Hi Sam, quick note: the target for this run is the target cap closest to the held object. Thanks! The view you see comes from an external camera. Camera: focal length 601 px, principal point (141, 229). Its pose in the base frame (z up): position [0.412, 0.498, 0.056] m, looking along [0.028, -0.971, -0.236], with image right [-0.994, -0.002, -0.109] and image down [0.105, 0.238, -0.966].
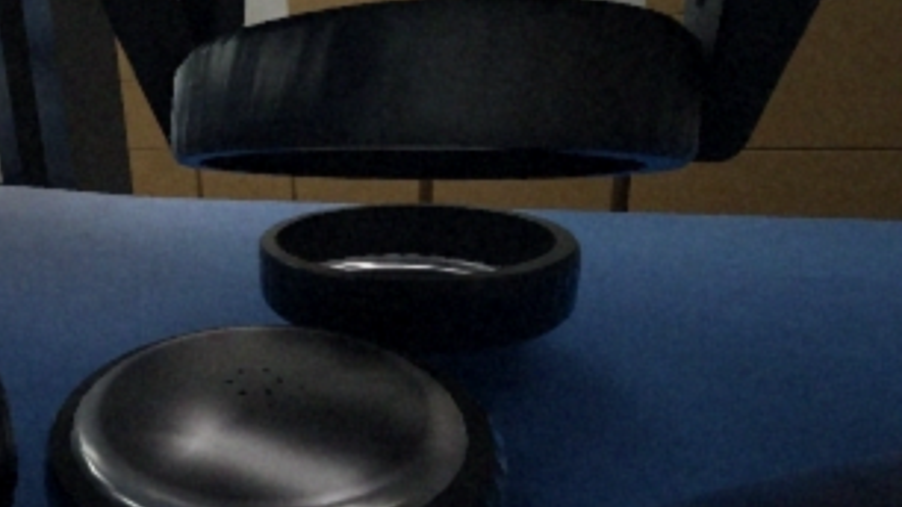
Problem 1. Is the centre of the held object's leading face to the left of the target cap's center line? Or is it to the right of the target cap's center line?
Right
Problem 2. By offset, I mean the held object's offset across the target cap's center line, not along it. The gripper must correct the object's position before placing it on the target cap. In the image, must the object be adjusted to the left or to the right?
To the left
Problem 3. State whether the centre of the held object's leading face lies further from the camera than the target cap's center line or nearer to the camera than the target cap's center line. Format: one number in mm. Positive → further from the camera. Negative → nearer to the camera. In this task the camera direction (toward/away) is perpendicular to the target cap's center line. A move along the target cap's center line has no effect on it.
11
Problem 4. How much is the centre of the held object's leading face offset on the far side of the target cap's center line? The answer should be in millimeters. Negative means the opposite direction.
11
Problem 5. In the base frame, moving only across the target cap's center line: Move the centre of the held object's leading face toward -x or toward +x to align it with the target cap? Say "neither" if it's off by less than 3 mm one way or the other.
+x
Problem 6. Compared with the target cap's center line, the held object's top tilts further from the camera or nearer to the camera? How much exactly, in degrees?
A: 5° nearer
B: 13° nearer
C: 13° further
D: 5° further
C
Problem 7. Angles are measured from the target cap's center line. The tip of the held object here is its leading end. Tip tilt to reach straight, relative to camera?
13° away from the camera.
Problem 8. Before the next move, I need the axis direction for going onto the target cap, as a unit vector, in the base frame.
[0.00, 0.00, -1.00]
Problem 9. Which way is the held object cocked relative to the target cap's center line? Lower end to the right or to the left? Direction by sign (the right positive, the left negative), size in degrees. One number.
-5
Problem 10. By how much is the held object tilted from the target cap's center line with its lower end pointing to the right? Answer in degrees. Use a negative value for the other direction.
-5
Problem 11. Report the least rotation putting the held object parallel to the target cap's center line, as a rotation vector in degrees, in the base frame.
[-11, 8, 0]
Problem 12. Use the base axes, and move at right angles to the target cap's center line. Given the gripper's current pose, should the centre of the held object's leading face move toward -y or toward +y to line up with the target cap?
+y
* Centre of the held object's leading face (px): (394, 168)
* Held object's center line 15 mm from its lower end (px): (400, 50)
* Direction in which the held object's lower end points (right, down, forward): [-0.04, 1.00, 0.04]
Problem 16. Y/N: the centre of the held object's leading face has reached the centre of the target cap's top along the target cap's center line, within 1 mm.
No
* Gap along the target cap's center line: 25 mm
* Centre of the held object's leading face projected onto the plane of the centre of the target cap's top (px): (395, 348)
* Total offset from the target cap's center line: 21 mm
